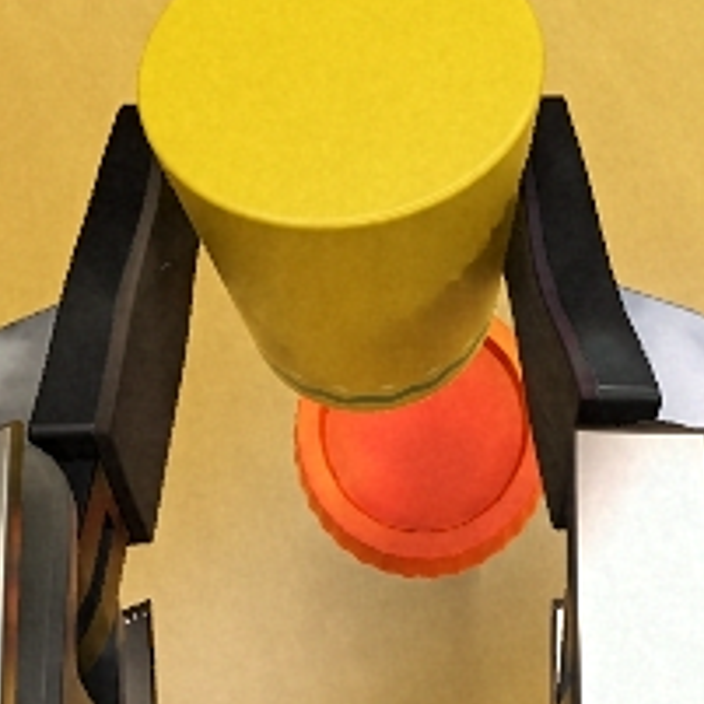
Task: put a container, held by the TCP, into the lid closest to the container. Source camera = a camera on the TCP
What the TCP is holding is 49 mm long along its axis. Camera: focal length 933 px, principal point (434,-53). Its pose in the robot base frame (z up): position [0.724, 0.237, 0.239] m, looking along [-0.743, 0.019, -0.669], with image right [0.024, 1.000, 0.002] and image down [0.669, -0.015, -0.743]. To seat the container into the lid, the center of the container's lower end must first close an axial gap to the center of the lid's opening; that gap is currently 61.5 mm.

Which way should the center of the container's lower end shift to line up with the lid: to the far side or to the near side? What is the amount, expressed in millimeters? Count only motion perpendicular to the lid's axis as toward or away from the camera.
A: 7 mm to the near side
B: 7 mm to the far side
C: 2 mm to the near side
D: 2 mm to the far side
B
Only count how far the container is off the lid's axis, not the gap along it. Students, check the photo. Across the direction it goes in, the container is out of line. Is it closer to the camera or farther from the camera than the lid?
Closer
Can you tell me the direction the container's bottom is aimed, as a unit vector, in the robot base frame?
[0.00, 0.02, -1.00]
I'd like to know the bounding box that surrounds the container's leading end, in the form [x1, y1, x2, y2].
[247, 178, 497, 415]
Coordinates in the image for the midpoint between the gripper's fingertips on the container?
(351,147)
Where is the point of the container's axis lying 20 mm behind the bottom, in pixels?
(362,204)
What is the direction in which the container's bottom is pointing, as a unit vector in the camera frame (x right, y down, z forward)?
[0.02, 0.74, 0.67]
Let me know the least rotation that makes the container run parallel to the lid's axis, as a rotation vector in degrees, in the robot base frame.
[-1, 0, 0]
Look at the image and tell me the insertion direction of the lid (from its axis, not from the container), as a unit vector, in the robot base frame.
[0.00, 0.00, -1.00]
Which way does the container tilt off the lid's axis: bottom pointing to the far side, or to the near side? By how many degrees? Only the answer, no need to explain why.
0 degrees
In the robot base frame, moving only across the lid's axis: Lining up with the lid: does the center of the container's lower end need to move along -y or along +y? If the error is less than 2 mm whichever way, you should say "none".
+y
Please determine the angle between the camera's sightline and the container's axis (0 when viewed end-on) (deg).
29
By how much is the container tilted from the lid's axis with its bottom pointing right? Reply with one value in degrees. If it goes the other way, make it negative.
1
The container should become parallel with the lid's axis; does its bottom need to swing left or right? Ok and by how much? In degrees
1 degree left
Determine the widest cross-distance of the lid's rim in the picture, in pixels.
217
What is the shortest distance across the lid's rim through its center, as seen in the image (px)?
205
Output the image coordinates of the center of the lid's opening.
(423,413)
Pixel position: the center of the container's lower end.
(372,285)
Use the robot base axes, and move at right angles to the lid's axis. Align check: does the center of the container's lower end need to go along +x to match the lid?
no
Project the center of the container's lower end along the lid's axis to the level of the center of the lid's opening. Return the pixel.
(387,453)
